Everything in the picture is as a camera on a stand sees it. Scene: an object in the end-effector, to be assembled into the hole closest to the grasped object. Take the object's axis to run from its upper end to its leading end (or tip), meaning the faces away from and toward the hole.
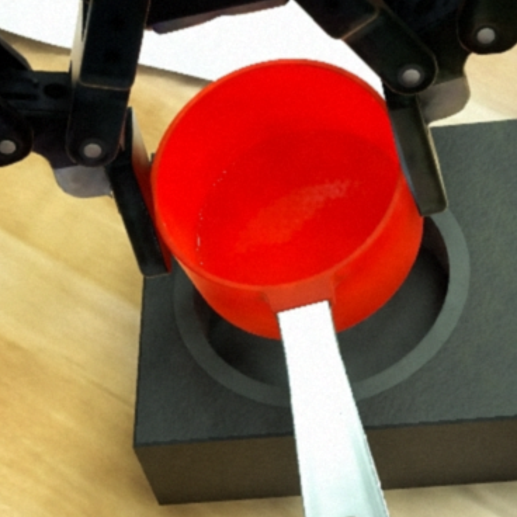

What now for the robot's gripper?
Swing the object's upper end 5° to the right and 8° away from the viewer, pivoting on its leading end. Shift the object 7.0 mm toward the viewer. Then guide it straight in.
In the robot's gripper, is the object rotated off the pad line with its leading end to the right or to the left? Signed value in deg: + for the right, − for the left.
+2
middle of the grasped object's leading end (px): (305, 232)
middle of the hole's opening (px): (320, 279)
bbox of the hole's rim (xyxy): [193, 175, 449, 390]
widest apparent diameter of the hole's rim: 260 px
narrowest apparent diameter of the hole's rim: 211 px
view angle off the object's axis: 29°
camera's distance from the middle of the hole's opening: 52.7 cm
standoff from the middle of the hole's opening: 11.0 mm
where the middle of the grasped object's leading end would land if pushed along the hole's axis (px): (312, 258)
